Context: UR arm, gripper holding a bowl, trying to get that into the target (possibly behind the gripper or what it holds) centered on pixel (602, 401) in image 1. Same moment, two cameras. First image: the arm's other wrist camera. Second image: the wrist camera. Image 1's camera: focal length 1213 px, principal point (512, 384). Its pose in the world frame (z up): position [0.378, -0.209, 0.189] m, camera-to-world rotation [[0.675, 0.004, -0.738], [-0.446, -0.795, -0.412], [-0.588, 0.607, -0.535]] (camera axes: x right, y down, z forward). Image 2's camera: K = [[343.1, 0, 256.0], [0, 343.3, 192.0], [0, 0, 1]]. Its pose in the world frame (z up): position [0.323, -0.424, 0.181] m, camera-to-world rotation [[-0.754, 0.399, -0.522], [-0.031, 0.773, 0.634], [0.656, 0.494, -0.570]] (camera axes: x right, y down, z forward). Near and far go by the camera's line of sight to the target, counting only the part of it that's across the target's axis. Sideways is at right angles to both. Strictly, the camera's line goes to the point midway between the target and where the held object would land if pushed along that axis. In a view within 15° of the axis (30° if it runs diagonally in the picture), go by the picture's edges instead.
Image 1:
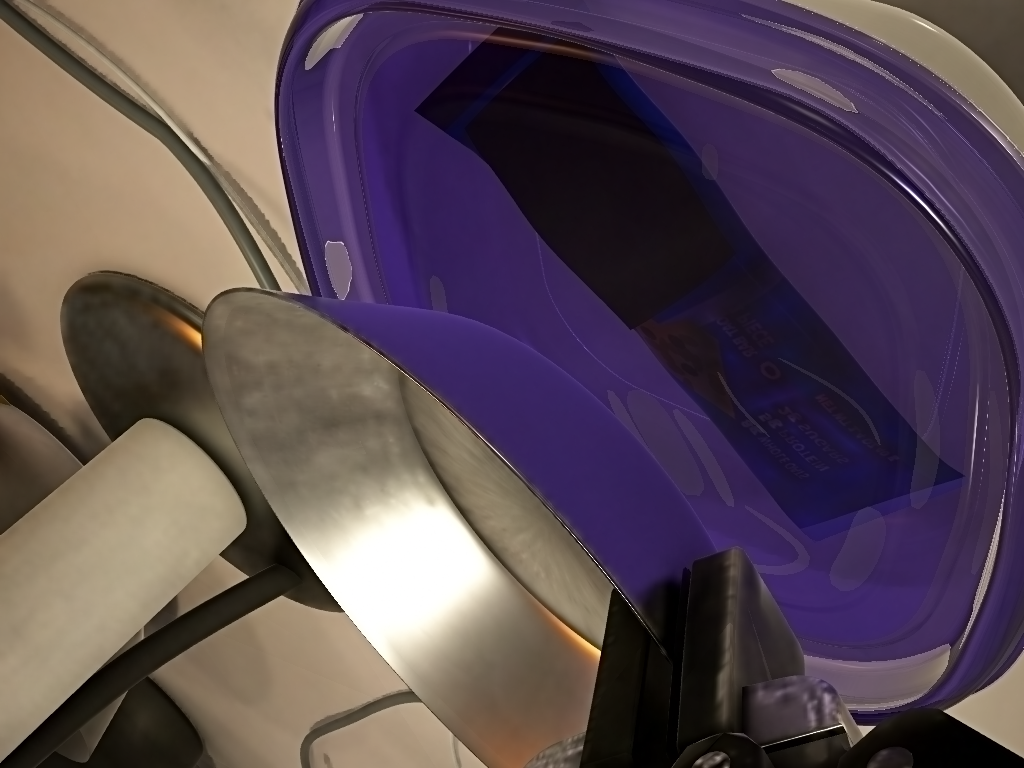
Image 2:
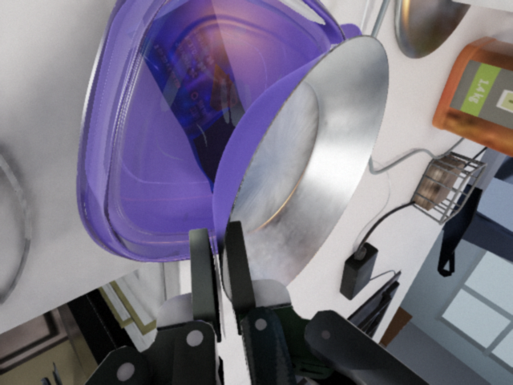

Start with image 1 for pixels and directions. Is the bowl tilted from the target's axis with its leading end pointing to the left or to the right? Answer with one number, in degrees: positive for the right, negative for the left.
6

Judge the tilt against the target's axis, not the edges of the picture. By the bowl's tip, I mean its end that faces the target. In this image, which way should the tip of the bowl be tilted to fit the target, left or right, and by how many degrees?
Left, 6 degrees

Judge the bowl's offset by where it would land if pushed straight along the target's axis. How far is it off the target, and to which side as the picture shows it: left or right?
7.0 mm to the right

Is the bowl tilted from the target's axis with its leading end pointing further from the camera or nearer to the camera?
nearer

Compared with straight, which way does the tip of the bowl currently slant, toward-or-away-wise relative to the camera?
Toward the camera

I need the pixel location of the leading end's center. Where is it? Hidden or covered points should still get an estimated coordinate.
(558, 507)

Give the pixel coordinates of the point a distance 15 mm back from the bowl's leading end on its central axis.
(501, 559)

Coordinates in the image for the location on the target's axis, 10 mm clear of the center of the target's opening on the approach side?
(574, 433)

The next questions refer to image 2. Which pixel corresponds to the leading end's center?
(272, 162)

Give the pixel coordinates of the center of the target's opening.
(248, 144)

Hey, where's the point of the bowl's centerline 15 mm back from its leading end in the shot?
(295, 174)

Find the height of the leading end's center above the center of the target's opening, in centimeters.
2.60

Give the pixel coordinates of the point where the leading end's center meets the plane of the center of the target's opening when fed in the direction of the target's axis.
(240, 141)

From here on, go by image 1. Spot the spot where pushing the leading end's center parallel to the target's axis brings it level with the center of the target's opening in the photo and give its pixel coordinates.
(633, 419)

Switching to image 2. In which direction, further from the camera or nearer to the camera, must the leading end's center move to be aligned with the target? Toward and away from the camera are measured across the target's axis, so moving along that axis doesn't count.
further

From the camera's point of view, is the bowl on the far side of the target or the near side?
The near side
